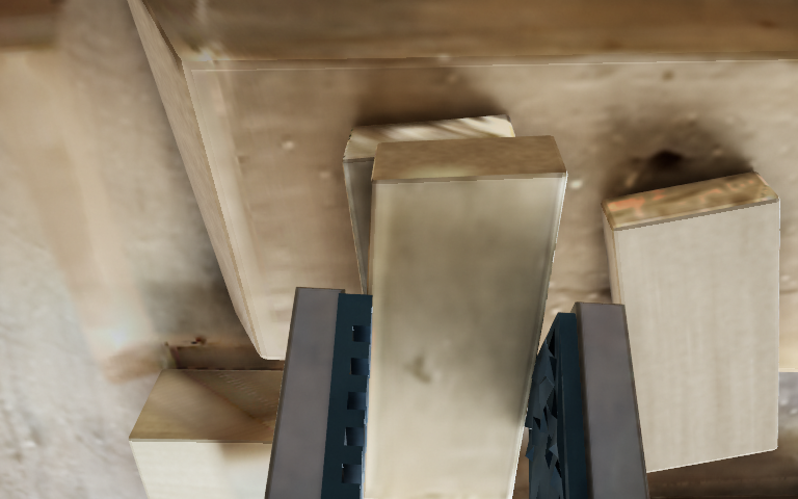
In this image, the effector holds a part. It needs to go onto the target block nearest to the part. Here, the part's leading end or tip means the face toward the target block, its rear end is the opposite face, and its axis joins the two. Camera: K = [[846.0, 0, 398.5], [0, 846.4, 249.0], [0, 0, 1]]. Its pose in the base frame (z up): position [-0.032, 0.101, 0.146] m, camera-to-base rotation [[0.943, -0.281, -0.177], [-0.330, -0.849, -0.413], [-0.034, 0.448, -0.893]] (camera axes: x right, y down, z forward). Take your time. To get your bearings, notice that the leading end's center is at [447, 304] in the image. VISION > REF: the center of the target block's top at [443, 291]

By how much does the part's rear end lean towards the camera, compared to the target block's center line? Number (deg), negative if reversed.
-2

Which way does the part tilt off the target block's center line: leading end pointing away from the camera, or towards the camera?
towards

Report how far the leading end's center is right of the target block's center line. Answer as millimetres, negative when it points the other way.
0.5

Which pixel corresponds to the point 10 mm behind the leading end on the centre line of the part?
[449, 344]

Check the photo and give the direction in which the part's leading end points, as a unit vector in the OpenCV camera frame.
[0.03, -0.47, 0.88]

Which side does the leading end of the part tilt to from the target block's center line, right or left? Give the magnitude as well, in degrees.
0°

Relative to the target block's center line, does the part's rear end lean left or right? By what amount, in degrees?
0°

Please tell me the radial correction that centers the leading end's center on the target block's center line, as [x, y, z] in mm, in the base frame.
[-0.5, 0.3, 0.0]

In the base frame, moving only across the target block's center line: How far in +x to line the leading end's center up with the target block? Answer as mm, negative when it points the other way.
-0.5

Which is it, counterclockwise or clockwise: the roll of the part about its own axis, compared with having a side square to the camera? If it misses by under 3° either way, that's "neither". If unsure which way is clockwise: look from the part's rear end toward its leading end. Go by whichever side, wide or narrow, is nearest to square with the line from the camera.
clockwise

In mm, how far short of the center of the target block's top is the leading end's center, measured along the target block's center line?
3.5 mm

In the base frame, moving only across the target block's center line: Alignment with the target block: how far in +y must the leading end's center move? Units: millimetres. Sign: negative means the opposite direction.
0.3

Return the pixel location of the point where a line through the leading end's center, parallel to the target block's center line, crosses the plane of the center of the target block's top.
[447, 292]

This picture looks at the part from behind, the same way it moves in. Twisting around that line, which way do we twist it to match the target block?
Counterclockwise.

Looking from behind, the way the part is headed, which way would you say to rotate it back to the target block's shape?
Counterclockwise.

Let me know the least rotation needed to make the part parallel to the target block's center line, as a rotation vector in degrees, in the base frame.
[-2, 0, 0]

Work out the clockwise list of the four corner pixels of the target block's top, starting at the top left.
[338, 157], [521, 140], [534, 408], [378, 418]
